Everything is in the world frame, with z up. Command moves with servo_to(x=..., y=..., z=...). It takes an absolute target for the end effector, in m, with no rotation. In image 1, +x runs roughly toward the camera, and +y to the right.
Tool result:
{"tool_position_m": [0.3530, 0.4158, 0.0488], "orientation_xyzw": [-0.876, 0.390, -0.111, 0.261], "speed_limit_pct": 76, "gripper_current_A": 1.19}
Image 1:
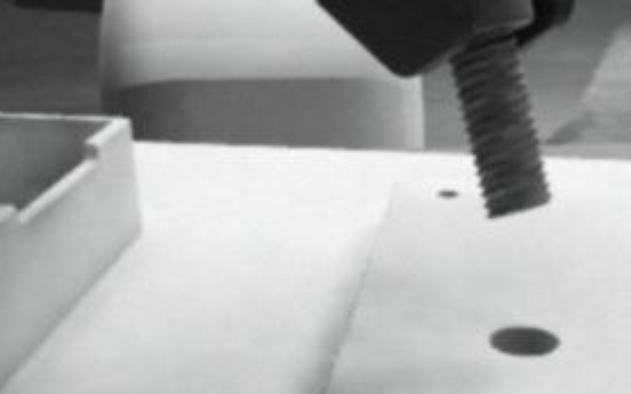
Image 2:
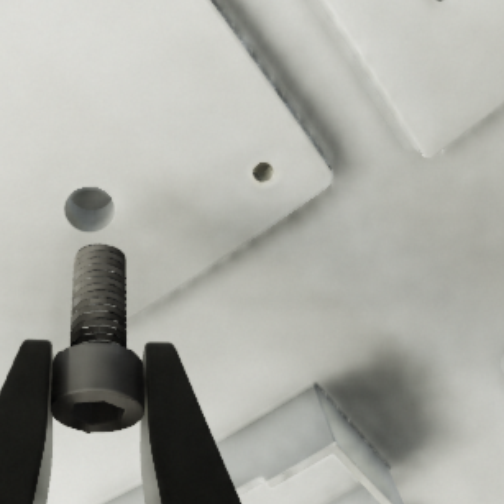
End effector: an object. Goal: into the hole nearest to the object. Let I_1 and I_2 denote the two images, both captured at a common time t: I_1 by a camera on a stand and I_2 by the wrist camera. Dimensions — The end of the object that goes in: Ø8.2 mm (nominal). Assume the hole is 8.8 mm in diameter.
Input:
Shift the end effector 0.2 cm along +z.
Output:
servo_to(x=0.3530, y=0.4158, z=0.0508)
